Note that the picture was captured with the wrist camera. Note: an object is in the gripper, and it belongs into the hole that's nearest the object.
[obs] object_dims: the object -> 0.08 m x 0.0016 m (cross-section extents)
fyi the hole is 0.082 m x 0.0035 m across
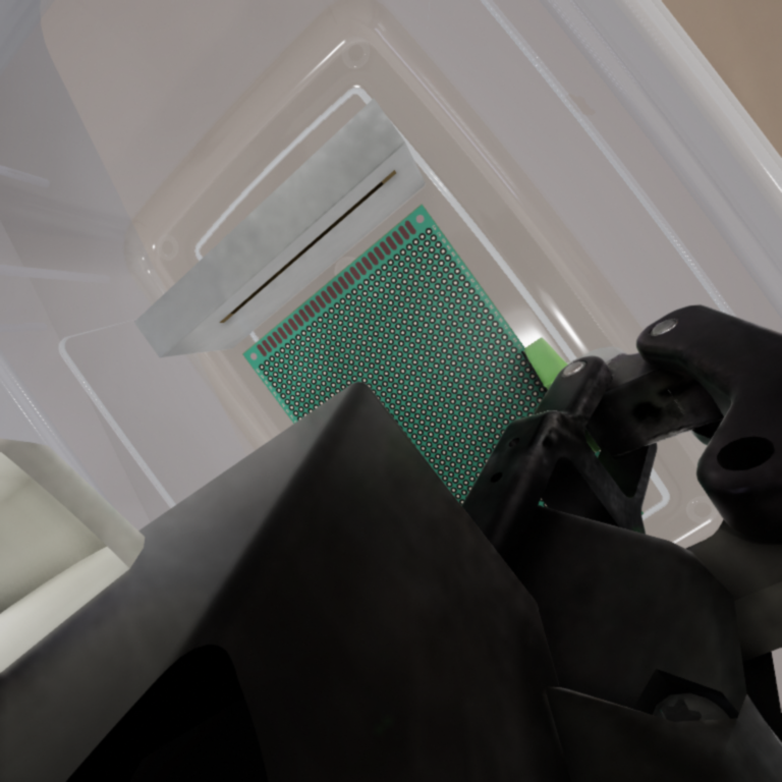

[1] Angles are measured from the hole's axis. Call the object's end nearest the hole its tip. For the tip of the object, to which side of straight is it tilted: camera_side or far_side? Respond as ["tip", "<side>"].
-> ["tip", "camera_side"]

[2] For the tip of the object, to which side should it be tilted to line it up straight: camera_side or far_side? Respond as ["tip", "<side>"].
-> ["tip", "far_side"]

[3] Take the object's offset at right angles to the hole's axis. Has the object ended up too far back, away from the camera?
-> No
